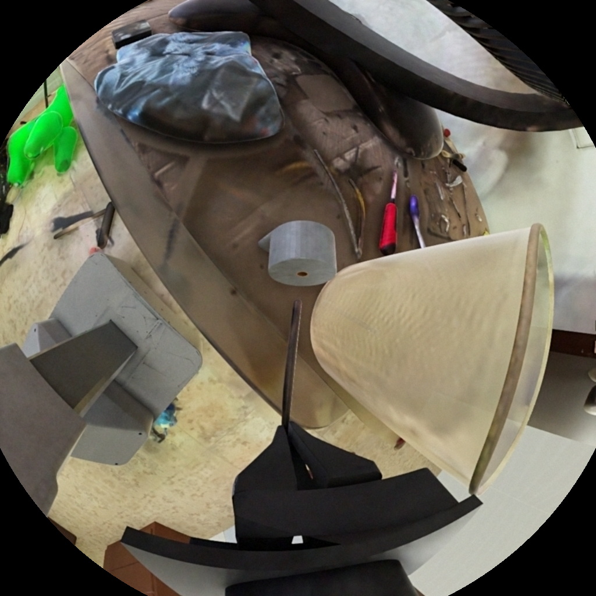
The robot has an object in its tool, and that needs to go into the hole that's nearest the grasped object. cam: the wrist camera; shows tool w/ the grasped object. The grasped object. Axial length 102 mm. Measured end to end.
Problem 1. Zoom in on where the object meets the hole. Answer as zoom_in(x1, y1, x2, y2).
zoom_in(240, 260, 340, 360)
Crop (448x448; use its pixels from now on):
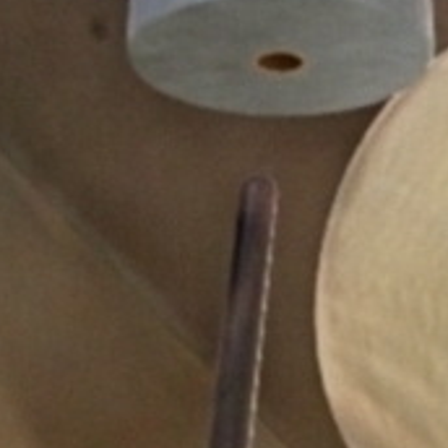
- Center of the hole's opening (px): (280, 62)
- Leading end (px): (259, 173)
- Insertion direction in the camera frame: [0.01, -0.95, 0.30]
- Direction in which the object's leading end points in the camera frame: [0.09, -0.99, 0.06]
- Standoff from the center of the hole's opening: 15.2 mm
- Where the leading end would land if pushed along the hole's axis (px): (261, 66)
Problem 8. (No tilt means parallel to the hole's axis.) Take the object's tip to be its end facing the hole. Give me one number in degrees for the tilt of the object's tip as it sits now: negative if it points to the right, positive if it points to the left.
-5°
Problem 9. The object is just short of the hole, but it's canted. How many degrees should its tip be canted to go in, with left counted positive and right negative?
+5°
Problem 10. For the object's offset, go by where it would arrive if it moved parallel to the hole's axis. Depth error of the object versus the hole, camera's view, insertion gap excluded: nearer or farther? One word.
farther
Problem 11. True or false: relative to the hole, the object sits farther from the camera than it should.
True
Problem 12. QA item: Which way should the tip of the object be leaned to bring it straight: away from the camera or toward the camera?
The tip should be leaned 14° away from the camera.
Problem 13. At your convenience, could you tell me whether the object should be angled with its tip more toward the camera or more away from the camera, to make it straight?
Away
